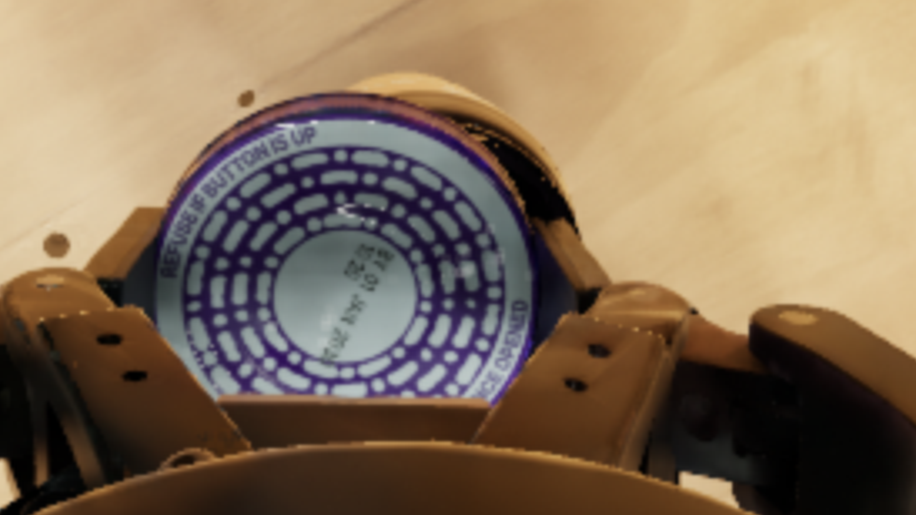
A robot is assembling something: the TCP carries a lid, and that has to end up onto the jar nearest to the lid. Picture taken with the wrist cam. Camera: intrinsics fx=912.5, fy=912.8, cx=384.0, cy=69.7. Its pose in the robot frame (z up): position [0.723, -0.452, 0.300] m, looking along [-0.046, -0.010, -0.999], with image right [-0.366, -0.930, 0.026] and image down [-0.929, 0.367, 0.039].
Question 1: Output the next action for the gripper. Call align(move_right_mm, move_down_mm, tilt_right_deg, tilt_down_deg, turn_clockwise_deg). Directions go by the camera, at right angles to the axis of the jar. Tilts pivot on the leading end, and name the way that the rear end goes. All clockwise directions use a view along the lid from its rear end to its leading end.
align(16.2, 5.6, -1, -10, 0)
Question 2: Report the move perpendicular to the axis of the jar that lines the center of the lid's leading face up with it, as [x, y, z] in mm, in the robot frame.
[-11.2, -13.0, 0.0]
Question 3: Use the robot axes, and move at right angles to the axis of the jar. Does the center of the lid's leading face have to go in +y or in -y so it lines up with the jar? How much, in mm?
13.0 mm -y
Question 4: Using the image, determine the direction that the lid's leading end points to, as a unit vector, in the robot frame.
[0.16, -0.05, -0.99]
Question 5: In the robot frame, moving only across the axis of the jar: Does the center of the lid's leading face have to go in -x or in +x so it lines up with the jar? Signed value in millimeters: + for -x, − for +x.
11.2
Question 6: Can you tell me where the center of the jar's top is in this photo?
(432, 289)
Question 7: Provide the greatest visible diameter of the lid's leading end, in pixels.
382
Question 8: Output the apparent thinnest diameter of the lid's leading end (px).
354
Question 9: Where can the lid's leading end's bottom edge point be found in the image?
(346, 446)
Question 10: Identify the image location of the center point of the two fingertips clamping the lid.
(344, 257)
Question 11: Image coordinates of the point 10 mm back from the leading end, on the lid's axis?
(345, 302)
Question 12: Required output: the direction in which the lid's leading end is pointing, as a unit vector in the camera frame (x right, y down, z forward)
[-0.04, -0.21, 0.98]
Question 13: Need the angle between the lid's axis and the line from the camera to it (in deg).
25
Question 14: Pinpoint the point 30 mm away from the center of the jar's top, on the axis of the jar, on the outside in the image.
(447, 342)
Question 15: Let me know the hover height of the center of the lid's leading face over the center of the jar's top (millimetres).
11.3
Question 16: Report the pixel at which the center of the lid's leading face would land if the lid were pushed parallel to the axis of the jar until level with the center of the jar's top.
(346, 260)
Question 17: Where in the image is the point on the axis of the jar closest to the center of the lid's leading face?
(437, 307)
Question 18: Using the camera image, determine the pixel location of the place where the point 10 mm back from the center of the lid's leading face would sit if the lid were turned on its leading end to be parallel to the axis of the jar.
(344, 292)
